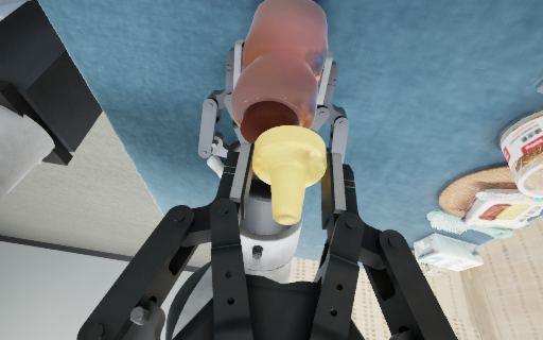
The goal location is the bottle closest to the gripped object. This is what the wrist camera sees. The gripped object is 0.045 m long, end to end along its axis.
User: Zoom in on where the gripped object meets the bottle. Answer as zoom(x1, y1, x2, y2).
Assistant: zoom(200, 80, 390, 270)
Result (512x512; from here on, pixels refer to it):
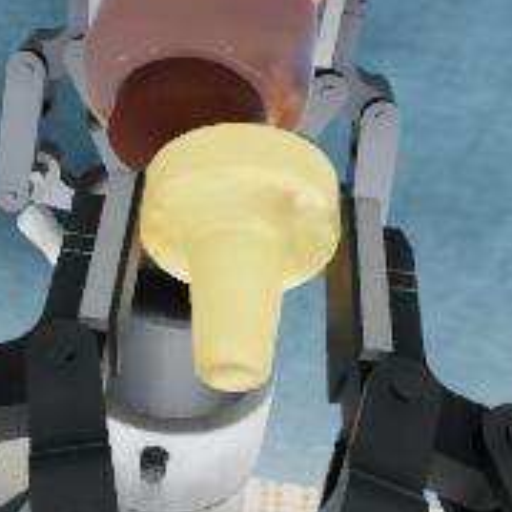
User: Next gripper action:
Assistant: Swing the gripped object's back end 3° to the left, pivoting on its leading end. Move the gripped object 14.2 mm to the left and 4.0 mm away from the viewer. Then slide it straight on.
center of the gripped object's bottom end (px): (241, 190)
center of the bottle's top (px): (184, 143)
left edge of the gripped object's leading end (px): (144, 179)
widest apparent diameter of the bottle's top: 157 px
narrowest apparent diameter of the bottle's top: 105 px
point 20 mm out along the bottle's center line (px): (171, 211)
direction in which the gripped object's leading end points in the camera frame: [0.08, -0.81, 0.58]
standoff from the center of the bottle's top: 14.6 mm
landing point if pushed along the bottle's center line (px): (247, 141)
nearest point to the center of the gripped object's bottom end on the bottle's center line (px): (175, 191)
